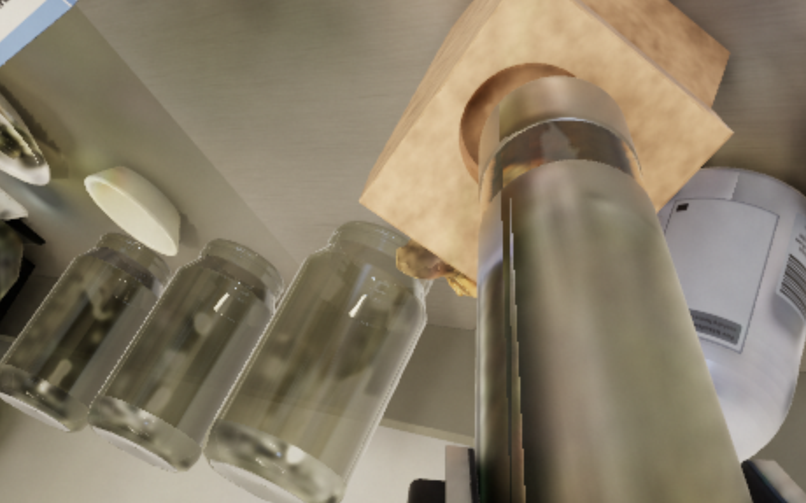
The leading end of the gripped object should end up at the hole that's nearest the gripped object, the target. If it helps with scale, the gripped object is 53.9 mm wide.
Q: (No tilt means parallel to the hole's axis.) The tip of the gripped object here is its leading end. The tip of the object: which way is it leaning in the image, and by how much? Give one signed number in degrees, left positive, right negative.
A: -1.5°
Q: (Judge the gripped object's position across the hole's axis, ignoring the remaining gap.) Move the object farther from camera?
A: Yes
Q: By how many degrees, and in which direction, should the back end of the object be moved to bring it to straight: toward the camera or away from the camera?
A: 8.1°, toward the camera
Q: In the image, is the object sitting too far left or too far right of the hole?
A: Right
